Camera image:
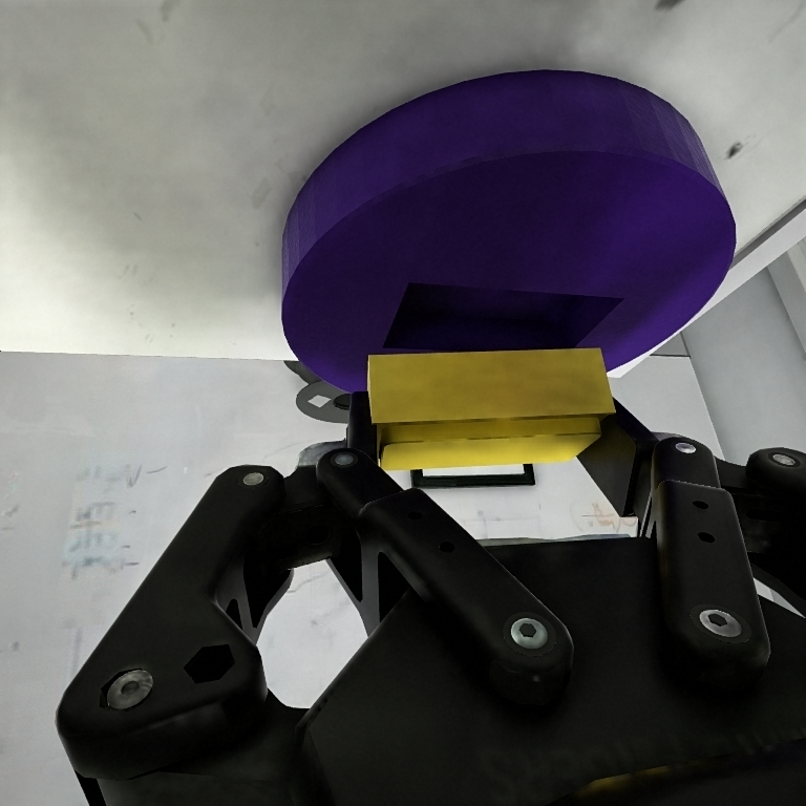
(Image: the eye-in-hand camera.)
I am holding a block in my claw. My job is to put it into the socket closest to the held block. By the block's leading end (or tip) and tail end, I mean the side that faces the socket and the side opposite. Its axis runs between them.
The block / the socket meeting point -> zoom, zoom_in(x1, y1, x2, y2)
zoom_in(150, 100, 650, 600)
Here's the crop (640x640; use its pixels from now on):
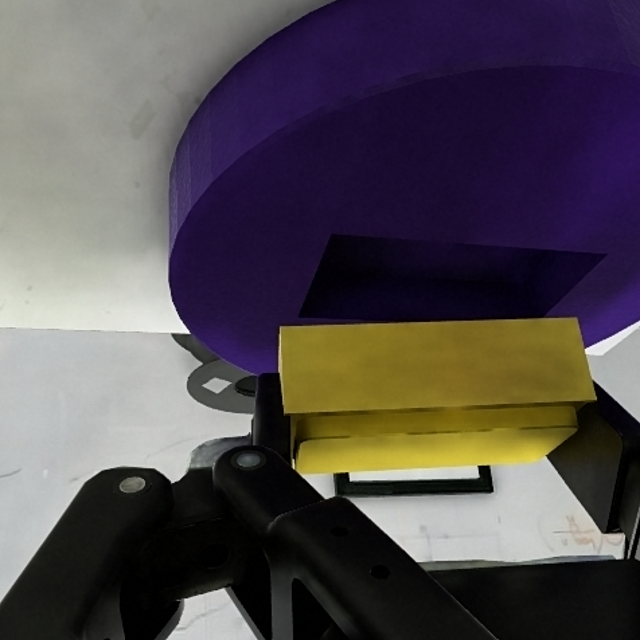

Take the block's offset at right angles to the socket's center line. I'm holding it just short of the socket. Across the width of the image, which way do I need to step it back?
To the right.

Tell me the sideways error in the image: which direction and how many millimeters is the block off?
Left, 10 mm

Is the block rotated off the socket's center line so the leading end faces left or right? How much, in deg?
Right, 1°

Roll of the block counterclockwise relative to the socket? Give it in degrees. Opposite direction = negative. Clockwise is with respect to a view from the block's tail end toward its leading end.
10

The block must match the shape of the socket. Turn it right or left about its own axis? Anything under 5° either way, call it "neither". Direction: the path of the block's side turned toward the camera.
Right

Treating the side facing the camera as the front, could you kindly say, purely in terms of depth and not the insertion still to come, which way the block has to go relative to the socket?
Toward the back

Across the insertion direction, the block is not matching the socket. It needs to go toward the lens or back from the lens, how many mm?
Back from the lens, 3 mm.

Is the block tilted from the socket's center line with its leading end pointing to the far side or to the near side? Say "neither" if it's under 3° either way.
neither

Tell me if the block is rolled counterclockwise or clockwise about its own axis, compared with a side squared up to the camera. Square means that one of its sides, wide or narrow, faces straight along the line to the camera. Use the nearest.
Clockwise

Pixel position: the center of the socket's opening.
(446, 287)

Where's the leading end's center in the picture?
(416, 353)

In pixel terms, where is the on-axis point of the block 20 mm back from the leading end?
(428, 435)

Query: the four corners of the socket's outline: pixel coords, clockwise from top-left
(331, 233), (608, 254), (532, 327), (297, 317)

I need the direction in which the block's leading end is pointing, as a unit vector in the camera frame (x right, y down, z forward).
[-0.07, -0.92, 0.38]

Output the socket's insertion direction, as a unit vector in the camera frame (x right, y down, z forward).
[-0.09, -0.91, 0.40]

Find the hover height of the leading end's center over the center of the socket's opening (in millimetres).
18 mm

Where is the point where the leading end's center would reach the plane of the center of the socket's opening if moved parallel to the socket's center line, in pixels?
(406, 288)

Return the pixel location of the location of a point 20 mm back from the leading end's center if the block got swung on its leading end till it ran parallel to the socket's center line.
(430, 434)

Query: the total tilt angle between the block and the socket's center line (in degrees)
2°
